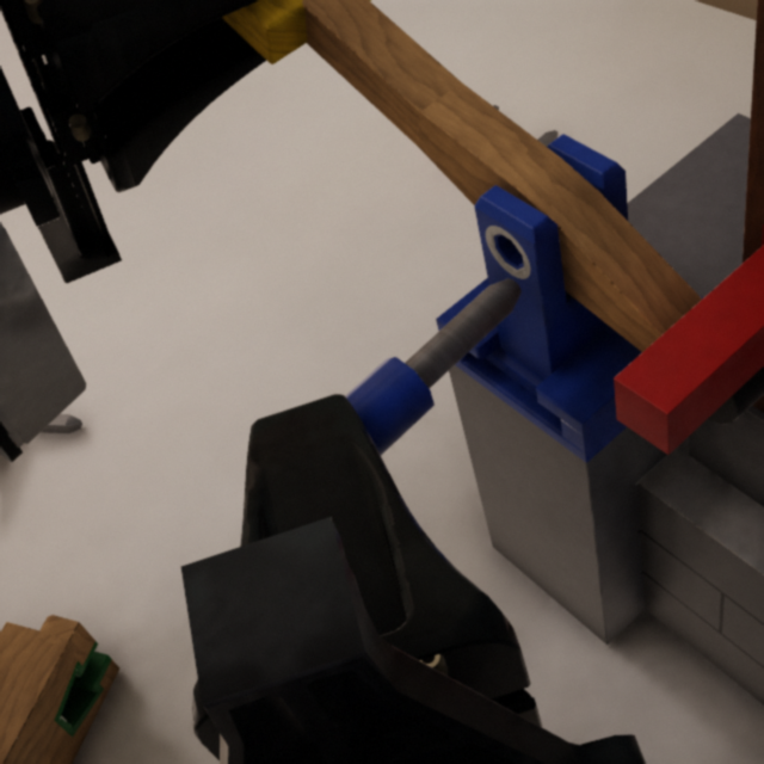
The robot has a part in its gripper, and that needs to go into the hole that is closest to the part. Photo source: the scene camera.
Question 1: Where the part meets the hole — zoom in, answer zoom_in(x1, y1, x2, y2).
zoom_in(360, 170, 600, 410)
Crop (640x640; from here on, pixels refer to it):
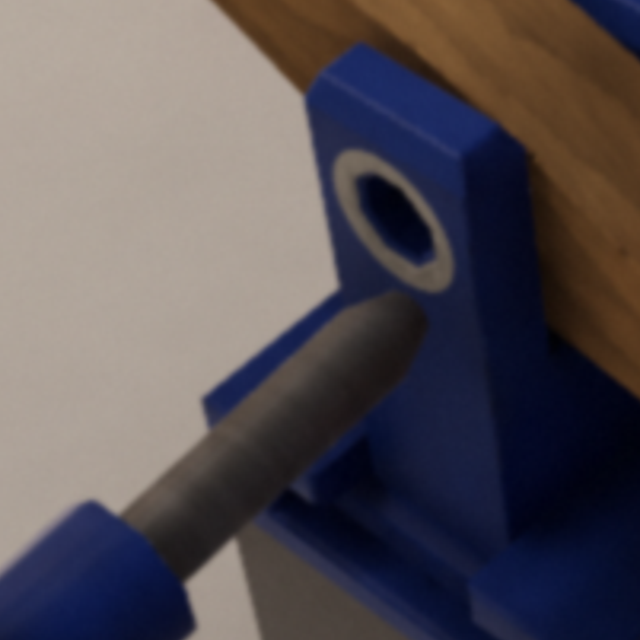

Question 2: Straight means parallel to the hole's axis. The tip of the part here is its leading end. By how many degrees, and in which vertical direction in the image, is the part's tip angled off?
3° up

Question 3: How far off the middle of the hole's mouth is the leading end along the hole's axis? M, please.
0.0052 m

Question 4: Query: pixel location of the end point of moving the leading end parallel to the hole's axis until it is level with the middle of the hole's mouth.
(453, 274)

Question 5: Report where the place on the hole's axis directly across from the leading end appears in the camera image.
(350, 255)

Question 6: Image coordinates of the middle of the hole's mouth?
(393, 220)

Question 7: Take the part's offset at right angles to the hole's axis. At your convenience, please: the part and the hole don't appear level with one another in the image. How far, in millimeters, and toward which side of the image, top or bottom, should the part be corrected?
Toward the top, 7.0 mm

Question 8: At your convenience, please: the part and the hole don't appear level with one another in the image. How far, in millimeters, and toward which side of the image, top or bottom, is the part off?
Toward the bottom, 7.0 mm

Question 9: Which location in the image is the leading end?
(411, 309)

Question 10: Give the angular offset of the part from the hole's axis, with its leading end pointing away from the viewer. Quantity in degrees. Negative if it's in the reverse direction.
1

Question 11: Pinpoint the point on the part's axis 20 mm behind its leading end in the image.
(252, 456)

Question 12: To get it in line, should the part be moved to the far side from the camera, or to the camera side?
To the far side from the camera, 2.7 mm.

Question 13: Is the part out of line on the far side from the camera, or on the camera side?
On the camera side, 2.7 mm.

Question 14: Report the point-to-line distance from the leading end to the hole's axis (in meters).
0.0075
